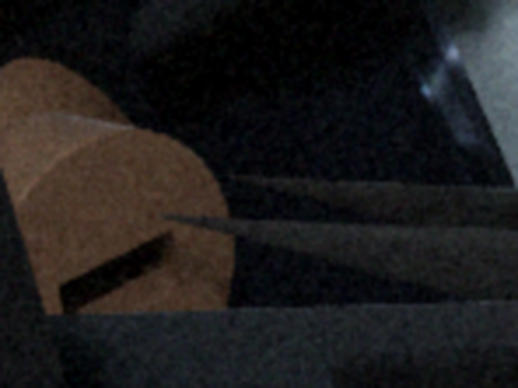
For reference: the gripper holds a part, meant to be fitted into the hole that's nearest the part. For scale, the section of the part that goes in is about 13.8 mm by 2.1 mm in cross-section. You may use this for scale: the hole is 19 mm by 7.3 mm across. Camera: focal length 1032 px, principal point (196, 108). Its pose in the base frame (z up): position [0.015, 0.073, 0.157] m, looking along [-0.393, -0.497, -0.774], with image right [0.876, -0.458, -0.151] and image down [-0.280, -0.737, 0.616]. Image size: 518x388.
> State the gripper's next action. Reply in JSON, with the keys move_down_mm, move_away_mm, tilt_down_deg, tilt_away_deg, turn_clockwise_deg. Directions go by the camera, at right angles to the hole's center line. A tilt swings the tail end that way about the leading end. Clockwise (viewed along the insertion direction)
{"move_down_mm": 13.6, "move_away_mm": -2.2, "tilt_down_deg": 5, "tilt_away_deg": -6, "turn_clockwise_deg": 0}

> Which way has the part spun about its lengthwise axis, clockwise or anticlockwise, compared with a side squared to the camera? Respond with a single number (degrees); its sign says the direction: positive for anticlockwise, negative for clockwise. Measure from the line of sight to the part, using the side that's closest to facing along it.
+28

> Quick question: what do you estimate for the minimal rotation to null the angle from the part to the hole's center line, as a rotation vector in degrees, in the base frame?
[-2, -8, 2]

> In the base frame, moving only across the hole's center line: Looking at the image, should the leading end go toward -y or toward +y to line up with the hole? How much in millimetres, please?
4.7 mm -y

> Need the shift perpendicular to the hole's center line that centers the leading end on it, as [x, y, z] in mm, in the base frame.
[-7.3, -4.7, 10.8]
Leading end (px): (195, 195)
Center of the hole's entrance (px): (122, 281)
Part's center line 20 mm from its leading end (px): (322, 214)
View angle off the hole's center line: 39°
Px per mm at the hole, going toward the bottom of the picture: 7.7
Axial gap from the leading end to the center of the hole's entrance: 5.9 mm
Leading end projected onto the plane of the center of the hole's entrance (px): (167, 187)
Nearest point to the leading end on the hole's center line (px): (149, 292)
